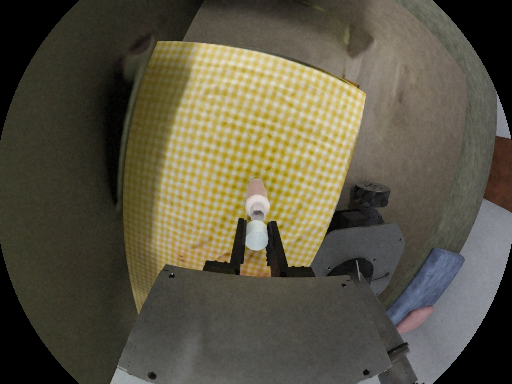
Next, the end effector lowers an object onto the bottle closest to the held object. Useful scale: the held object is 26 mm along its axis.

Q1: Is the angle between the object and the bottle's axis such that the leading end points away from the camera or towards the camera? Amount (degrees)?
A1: 0°
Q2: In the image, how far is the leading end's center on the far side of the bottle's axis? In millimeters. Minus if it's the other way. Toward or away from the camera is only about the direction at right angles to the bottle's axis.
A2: 5
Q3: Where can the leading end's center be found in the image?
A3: [256, 229]
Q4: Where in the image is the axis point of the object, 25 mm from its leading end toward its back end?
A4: [256, 240]
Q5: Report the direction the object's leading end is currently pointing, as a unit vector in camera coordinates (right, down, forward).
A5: [-0.02, -0.30, 0.95]
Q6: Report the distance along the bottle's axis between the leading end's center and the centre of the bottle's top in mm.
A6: Can't tell exactly from this far: about 24 to 49 mm. A closer look would settle it.
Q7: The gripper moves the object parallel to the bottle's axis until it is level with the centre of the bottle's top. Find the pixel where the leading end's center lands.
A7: [255, 219]
